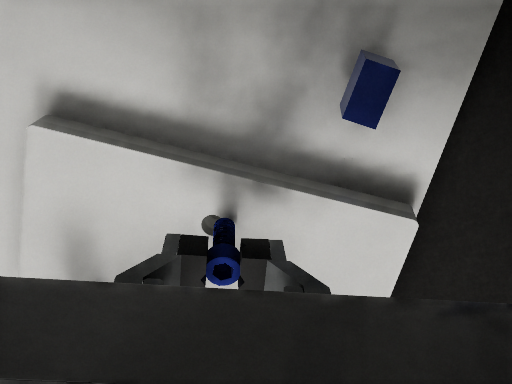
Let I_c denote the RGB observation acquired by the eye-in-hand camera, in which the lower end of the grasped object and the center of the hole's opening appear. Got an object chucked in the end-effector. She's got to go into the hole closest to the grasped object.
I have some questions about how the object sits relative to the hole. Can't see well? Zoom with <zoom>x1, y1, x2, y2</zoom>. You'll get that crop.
<zoom>170, 190, 270, 290</zoom>
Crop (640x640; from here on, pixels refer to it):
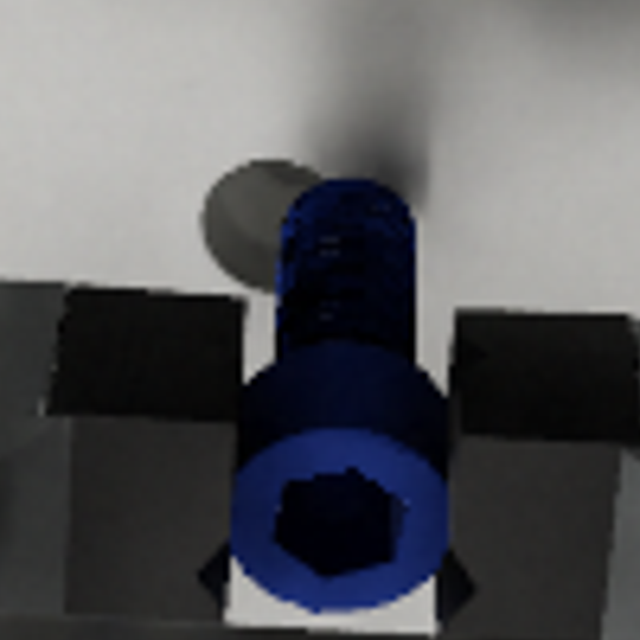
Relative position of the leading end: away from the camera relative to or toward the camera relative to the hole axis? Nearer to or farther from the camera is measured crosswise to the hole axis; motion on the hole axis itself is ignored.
toward
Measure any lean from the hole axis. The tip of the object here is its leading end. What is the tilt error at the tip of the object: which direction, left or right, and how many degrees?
Left, 8°
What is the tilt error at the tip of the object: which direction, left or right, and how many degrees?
Left, 8°
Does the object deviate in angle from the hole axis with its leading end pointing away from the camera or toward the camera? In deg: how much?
toward, 3°
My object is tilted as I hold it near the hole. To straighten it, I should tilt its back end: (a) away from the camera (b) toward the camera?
b
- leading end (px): (348, 228)
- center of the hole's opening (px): (275, 227)
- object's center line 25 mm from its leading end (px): (340, 485)
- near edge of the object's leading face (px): (367, 173)
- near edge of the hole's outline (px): (295, 164)
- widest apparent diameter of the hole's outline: 149 px
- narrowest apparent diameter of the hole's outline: 129 px
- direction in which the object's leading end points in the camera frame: [-0.03, -0.50, 0.87]
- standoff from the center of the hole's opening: 2 mm
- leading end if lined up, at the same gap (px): (268, 246)
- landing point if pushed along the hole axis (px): (354, 209)
